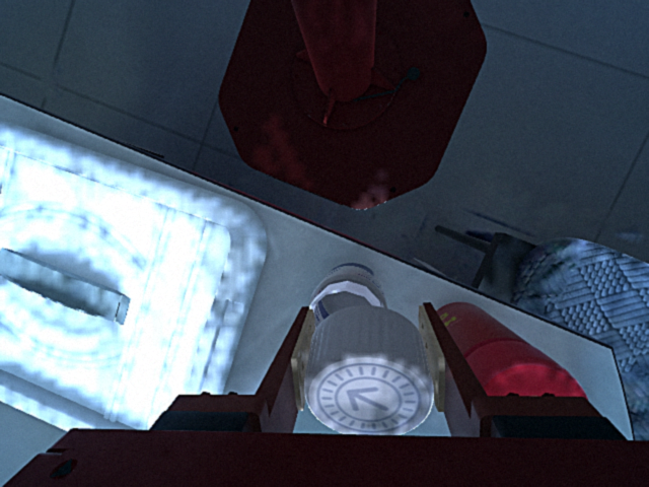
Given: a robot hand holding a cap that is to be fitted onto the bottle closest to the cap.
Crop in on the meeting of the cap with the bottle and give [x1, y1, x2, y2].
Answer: [210, 250, 420, 460]
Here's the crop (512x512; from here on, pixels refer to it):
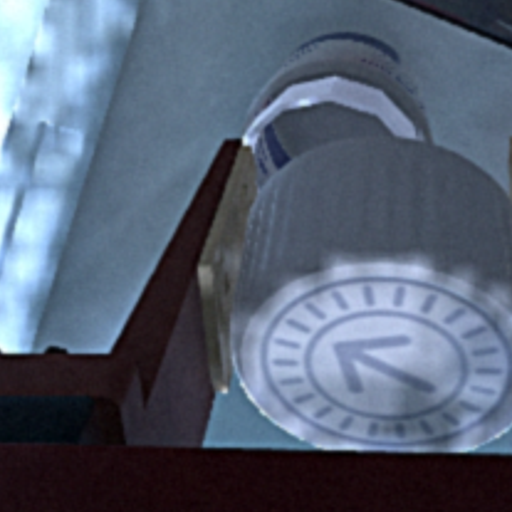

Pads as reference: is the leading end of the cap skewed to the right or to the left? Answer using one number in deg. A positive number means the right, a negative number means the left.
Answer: 0

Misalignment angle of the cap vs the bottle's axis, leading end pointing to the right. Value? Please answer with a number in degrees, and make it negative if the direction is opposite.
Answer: -3

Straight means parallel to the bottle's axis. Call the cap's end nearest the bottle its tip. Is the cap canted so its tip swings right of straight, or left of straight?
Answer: Left

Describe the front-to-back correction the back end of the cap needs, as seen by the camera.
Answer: Leaning toward the camera

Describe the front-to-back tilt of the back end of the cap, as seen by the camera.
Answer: Leaning away from the camera

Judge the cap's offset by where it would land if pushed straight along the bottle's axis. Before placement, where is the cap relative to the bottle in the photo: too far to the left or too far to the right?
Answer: It's too far to the right.

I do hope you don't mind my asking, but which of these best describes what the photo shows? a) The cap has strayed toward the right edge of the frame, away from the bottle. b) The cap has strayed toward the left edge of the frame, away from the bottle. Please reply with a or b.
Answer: a
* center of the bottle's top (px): (326, 193)
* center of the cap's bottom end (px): (382, 244)
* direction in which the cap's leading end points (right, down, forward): [0.10, -0.45, 0.89]
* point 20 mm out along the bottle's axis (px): (318, 229)
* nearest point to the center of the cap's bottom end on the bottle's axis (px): (317, 237)
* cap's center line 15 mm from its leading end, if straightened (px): (382, 282)
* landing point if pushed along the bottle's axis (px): (382, 198)
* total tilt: 24 degrees
